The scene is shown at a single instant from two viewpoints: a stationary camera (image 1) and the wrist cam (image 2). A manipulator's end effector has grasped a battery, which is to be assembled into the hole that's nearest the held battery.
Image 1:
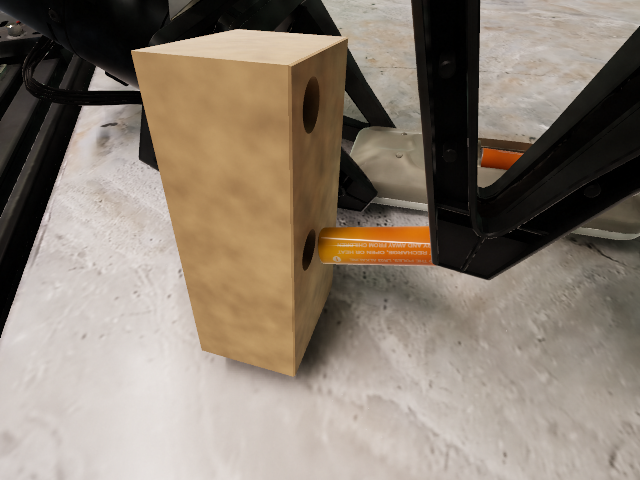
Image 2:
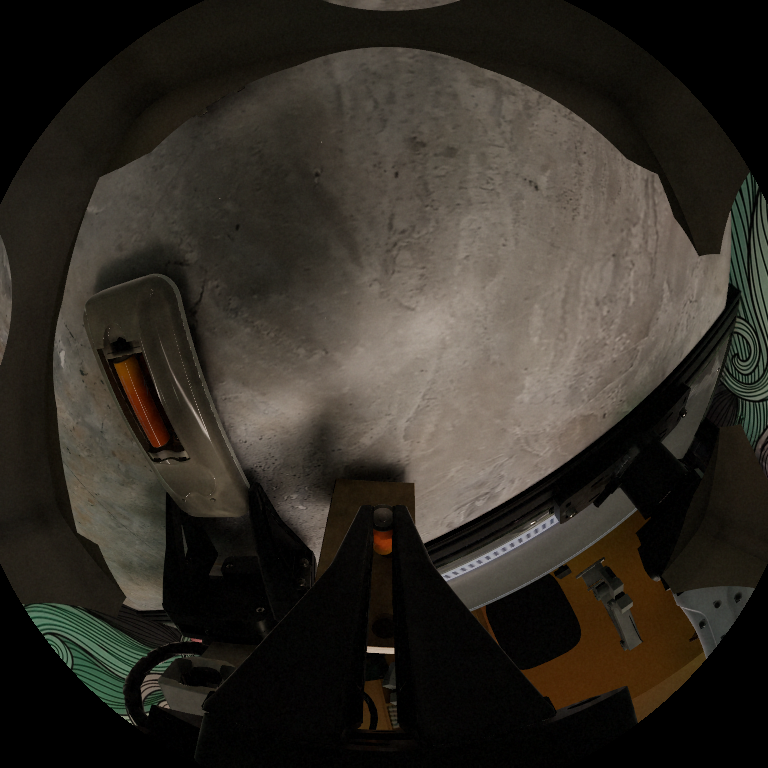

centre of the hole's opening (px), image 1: (309, 249)
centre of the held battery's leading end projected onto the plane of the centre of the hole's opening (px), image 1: (312, 243)
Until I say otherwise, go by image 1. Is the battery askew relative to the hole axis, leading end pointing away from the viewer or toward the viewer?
away
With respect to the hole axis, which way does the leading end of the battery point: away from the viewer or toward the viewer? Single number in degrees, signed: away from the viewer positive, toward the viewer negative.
8
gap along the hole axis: 2.9 mm
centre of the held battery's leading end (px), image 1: (322, 245)
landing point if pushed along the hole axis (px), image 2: (383, 547)
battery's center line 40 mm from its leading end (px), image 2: (383, 520)
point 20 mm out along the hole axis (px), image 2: (390, 527)
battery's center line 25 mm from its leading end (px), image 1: (412, 246)
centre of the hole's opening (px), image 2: (389, 547)
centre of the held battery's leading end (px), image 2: (383, 544)
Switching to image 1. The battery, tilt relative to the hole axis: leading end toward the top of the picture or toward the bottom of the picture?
down
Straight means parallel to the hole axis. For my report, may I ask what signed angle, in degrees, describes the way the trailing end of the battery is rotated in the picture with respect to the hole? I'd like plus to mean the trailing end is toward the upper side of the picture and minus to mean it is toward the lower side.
+10°
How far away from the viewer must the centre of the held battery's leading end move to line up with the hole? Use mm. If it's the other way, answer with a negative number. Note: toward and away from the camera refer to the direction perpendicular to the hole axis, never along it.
-2.1
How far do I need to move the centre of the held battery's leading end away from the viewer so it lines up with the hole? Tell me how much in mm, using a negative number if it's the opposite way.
-2.1
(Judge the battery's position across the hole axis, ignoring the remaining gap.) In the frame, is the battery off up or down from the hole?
up
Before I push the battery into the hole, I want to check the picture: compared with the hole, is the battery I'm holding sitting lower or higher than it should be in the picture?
higher
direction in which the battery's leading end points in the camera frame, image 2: [0.00, 0.70, 0.71]
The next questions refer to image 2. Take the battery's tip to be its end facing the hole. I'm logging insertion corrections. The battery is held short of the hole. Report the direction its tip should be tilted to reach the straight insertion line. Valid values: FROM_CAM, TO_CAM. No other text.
TO_CAM
